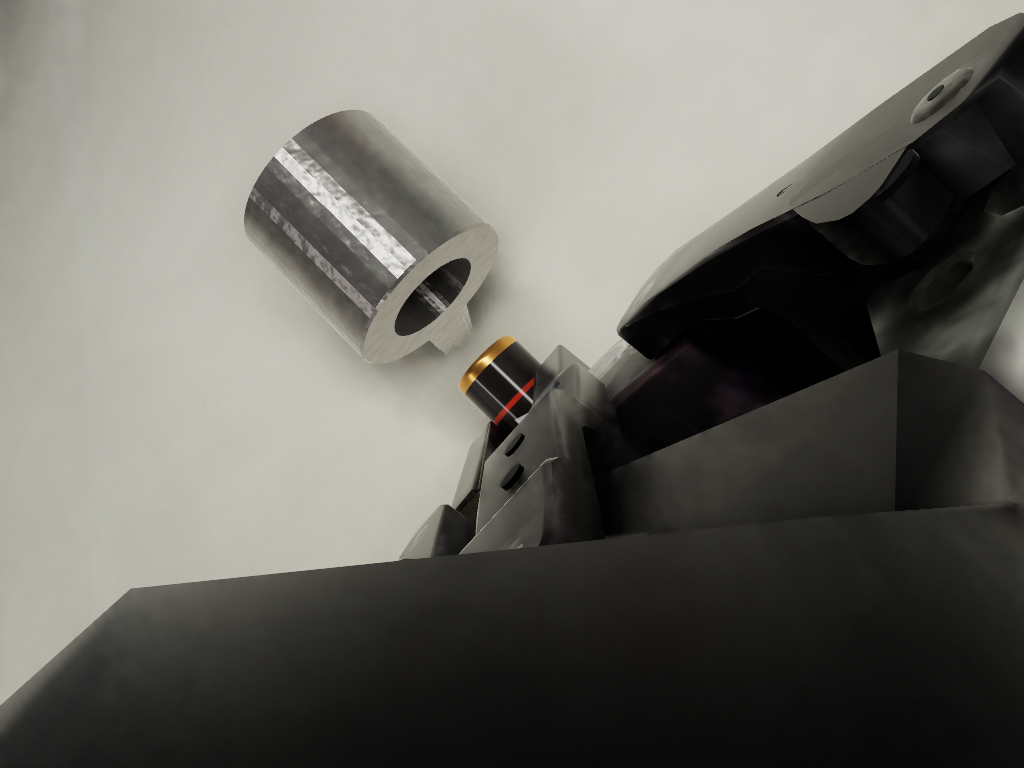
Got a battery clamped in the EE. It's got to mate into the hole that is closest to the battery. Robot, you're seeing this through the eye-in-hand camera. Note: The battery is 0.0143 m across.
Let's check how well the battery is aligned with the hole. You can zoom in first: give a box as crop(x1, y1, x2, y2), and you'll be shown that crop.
crop(280, 200, 530, 450)
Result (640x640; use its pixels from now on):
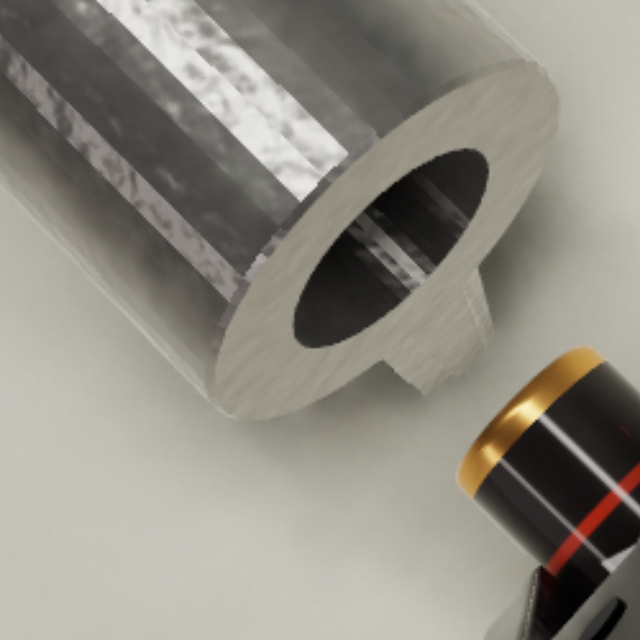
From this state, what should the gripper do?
Tilt the battery's back end 7.5° toward the camera, pivoting on its leading end. Shift the battery 2.0 mm away from the camera. Then slide it straight in.
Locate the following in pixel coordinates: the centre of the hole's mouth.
[392, 250]
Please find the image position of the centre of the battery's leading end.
[518, 409]
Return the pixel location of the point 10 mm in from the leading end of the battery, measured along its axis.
[618, 505]
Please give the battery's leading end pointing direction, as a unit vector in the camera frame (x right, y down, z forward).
[-0.71, -0.69, 0.10]
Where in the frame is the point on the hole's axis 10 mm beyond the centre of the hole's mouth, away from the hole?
[484, 341]
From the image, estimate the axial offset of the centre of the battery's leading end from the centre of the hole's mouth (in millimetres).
15.9 mm
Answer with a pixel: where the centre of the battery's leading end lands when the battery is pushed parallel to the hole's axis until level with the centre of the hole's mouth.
[368, 261]
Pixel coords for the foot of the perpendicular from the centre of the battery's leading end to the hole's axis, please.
[541, 396]
